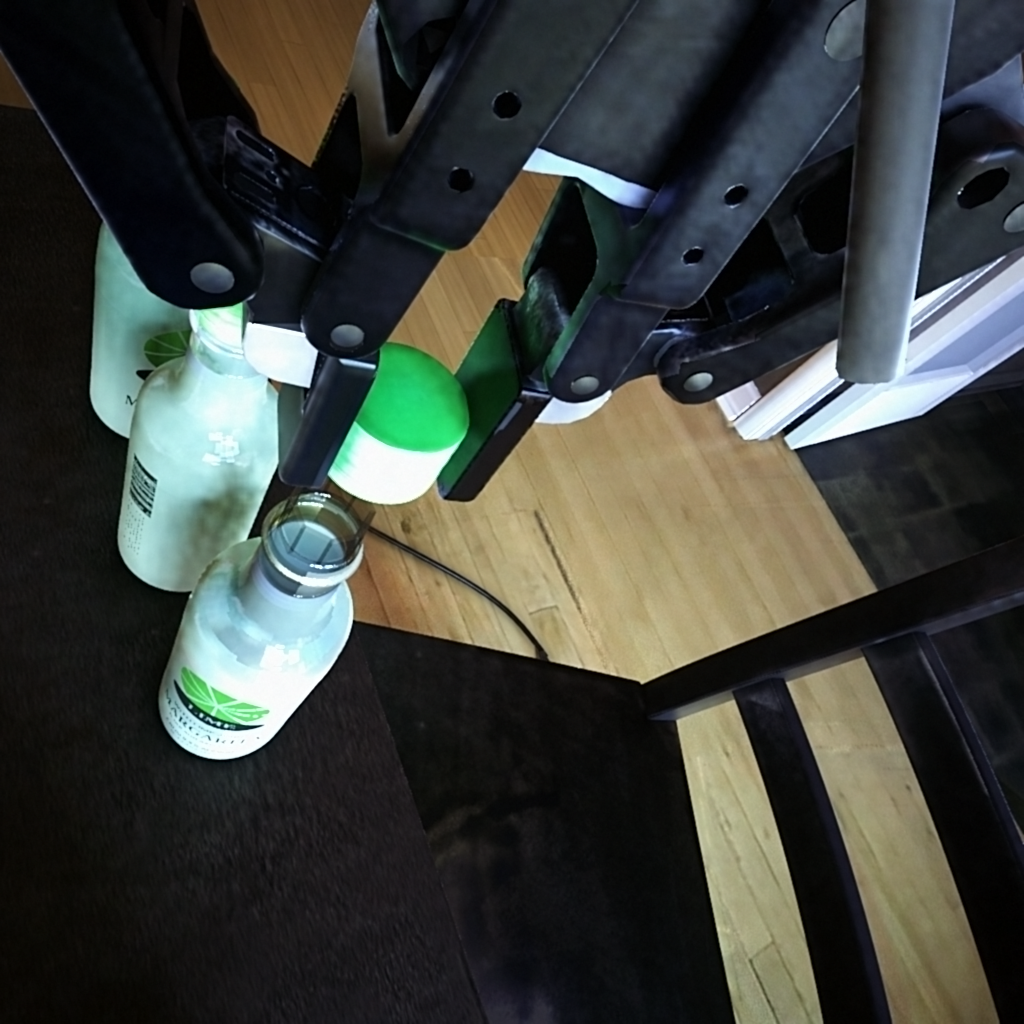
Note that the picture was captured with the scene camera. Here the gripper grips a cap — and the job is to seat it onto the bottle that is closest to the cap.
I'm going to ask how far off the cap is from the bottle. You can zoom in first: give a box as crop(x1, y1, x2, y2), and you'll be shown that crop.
crop(170, 330, 510, 670)
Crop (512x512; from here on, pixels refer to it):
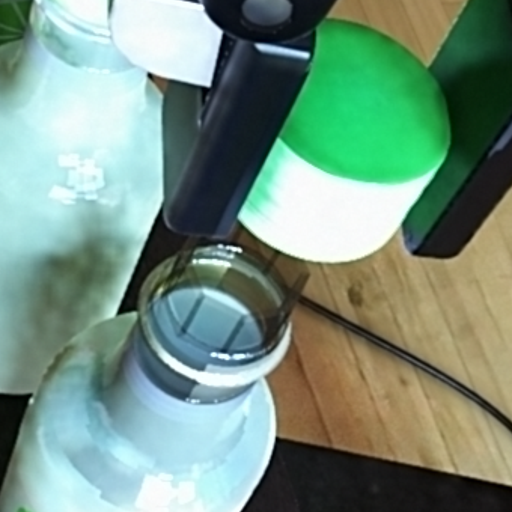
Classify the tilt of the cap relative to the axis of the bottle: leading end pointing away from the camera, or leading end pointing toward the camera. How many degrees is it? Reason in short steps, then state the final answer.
If it were straight, the cap would be seen about 39° from end-on
It's seen about 39° from end-on
Its upper end leans 39 - 39 = 0°
Final answer: 0°
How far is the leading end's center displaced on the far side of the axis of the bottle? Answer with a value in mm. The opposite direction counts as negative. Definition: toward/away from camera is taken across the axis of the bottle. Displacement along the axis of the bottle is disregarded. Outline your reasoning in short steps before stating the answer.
Leading end at (311, 178), bottle at (246, 263)
Gap along the axis ≈ 31.9 mm
Pushed straight on, it lands at (246, 290)
Its miss has a component of 23.6 px toward the camera
Scale that way ≈ 5.46 px/mm
Offset = 23.6 / 5.46 = 4.3 mm
Final answer: -4.3
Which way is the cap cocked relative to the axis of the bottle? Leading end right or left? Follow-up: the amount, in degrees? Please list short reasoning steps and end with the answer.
Leading end at (311, 178)
10 mm back along its center line: (336, 134)
If it were straight, that would be at (336, 135)
The difference has a component of 0.6 px left
At about 8.11 px/mm, that's 0.6 / 8.11 = 0.1 mm
Its upper end leans asin(0.1 / 10) = 1° that way, so its leading end points right
Final answer: 1° right
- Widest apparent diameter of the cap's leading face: 198 px
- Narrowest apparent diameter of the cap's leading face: 150 px
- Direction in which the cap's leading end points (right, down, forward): [-0.45, 0.49, 0.75]
